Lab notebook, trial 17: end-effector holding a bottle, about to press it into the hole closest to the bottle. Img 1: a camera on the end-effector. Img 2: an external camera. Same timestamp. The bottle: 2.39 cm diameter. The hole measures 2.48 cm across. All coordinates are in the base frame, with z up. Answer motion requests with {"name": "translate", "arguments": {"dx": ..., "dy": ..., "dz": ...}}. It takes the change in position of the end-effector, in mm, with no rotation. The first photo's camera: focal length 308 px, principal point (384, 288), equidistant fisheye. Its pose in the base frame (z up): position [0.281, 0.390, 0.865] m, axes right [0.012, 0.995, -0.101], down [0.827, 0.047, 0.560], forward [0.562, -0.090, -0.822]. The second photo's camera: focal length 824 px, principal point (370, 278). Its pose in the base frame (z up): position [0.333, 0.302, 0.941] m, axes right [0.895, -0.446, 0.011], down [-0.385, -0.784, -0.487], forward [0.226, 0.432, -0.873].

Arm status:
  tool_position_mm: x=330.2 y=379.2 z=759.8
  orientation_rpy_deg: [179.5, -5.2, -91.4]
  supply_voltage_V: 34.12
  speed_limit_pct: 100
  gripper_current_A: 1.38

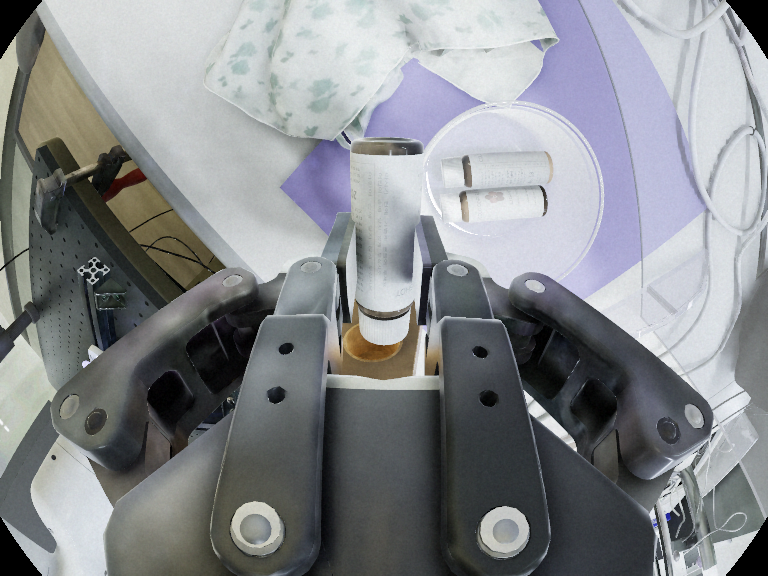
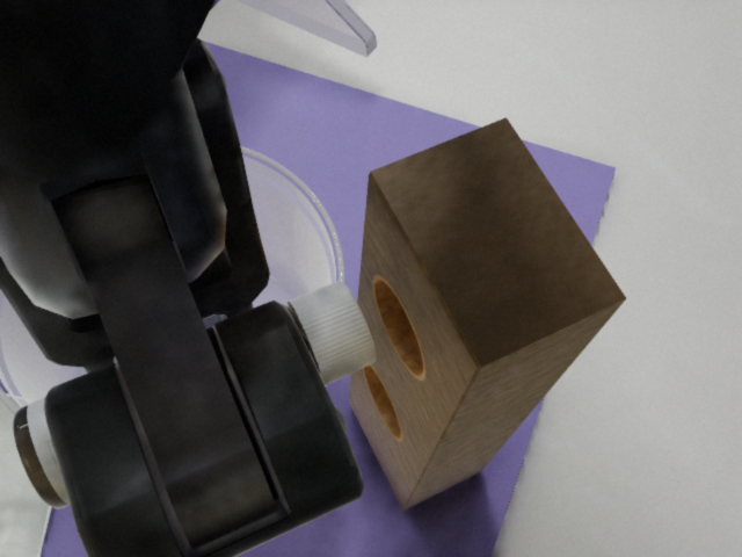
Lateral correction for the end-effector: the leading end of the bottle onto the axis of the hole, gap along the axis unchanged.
{"name": "translate", "arguments": {"dx": 0.0, "dy": -5.3, "dz": -1.0}}
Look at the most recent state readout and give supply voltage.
34.12 V
